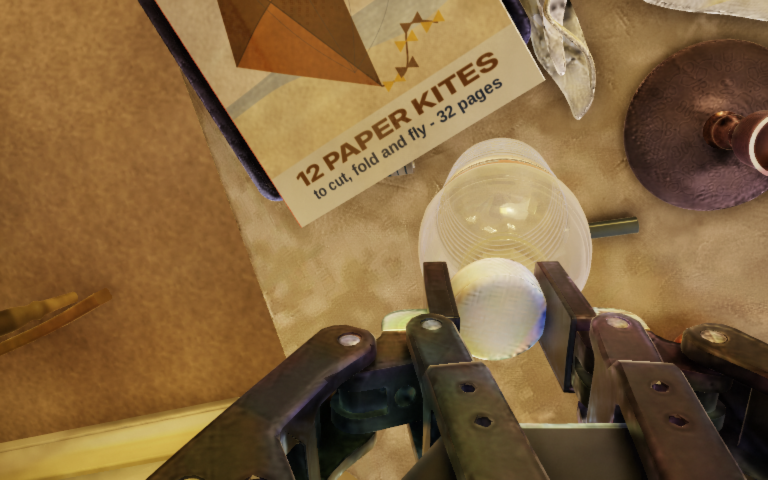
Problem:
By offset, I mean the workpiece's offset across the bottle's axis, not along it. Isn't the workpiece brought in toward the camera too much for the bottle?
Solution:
No

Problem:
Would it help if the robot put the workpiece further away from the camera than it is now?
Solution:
No

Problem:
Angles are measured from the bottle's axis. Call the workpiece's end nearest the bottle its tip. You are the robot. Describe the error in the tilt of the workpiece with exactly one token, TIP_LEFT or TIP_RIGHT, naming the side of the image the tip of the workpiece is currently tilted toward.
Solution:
TIP_LEFT

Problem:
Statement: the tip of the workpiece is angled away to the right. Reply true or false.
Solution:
false

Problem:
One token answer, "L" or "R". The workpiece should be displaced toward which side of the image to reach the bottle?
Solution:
R

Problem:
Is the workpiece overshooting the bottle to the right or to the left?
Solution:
left

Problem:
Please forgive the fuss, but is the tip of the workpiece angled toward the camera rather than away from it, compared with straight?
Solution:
Yes

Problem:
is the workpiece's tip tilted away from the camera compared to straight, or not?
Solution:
no
